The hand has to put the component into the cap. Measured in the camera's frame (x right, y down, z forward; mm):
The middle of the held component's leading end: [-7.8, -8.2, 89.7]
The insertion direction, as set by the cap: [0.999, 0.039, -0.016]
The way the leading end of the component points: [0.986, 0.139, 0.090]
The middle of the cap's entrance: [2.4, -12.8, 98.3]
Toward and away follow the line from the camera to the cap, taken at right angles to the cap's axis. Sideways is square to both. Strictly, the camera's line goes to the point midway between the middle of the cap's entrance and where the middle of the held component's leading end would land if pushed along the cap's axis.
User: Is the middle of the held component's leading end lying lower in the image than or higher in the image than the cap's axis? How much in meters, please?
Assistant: lower, 0.0040 m

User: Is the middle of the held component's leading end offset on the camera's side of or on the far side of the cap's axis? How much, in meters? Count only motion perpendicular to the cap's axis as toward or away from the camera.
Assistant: camera's side, 0.0093 m

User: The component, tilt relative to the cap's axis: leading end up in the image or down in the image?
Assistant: down

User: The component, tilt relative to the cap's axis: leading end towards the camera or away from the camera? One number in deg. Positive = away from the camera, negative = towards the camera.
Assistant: 5.4
